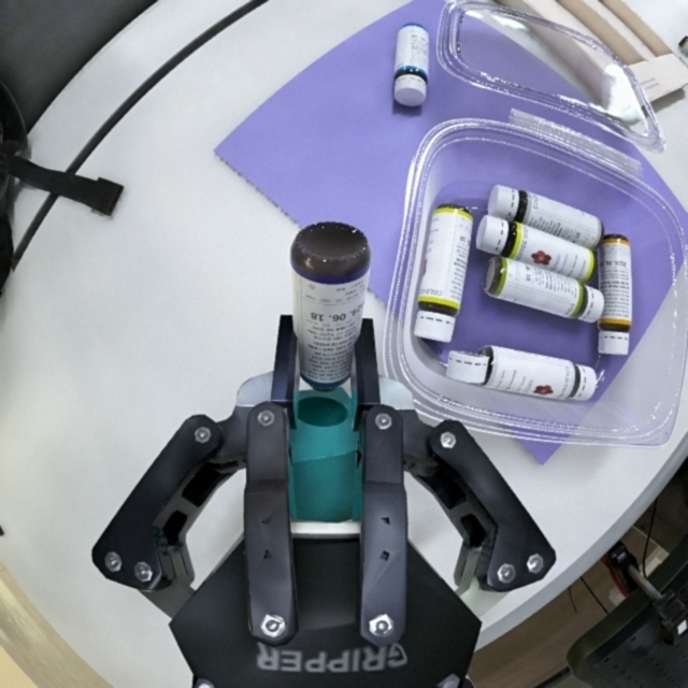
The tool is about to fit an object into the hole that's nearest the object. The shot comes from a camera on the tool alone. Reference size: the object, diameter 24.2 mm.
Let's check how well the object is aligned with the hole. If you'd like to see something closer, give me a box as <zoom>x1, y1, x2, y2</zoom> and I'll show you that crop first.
<zoom>150, 180, 490, 520</zoom>
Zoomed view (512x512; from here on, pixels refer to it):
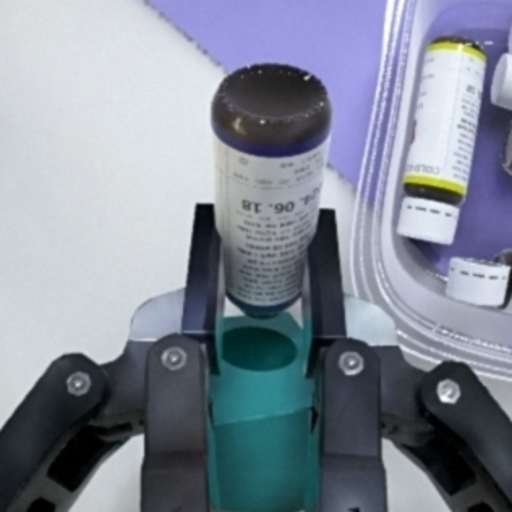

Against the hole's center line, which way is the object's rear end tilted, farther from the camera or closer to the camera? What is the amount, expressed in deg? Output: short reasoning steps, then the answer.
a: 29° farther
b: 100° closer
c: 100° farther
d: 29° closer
If it were straight, the object would be seen about 63° from end-on
It's seen about 34° from end-on
Its rear end leans 63 - 34 = 29° closer to the camera, so its leading end points farther from the camera
So: d

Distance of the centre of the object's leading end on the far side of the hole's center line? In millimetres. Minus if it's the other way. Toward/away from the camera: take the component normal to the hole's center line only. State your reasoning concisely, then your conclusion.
Leading end at (262,295), hole at (256,347)
Gap along the axis ≈ 19.1 mm
Pushed straight in, it lands at (256,350)
Its miss has a component of 3.4 px closer to the camera
Scale that way ≈ 1.75 px/mm
Offset = 3.4 / 1.75 = 1.9 mm
So: -1.9

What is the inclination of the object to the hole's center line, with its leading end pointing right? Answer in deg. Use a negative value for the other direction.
2

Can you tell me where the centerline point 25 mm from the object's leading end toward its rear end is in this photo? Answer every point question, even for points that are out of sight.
(264,240)

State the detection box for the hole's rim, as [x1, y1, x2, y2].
[215, 326, 297, 371]

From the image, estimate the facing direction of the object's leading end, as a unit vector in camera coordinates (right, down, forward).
[-0.07, 0.63, 0.77]
